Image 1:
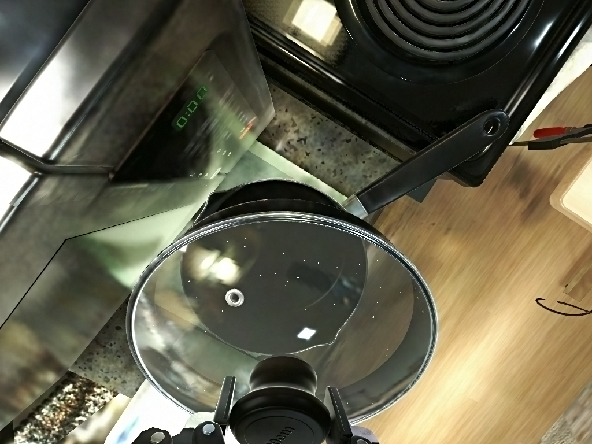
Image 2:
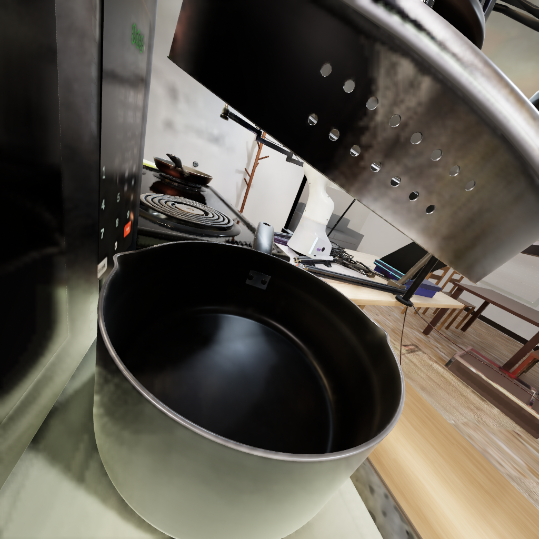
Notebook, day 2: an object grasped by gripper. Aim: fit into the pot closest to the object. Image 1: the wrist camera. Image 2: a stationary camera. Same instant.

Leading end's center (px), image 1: (285, 317)
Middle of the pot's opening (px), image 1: (275, 272)
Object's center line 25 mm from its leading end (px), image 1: (284, 344)
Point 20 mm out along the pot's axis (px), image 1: (275, 278)
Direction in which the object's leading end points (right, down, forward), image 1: [0.00, -0.44, 0.90]
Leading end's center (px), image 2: (327, 174)
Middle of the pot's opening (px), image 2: (267, 297)
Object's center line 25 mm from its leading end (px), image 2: (354, 136)
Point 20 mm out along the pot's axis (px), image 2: (276, 275)
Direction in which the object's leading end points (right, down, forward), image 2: [-0.53, 0.70, 0.47]
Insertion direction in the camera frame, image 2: [-0.34, 0.87, 0.36]
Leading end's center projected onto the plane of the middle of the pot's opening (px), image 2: (276, 294)
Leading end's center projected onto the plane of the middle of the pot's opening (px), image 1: (286, 272)
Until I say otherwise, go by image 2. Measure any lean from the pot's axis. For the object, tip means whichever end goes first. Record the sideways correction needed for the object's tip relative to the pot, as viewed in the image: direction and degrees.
Right, 14.2°
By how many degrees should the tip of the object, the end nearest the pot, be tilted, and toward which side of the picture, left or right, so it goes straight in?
14.2° to the right
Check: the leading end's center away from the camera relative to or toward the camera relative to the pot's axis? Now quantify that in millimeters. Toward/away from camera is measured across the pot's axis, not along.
10.6 mm away
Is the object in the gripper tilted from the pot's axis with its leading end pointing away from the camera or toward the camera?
Away
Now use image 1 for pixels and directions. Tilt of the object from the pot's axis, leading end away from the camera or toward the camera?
Toward
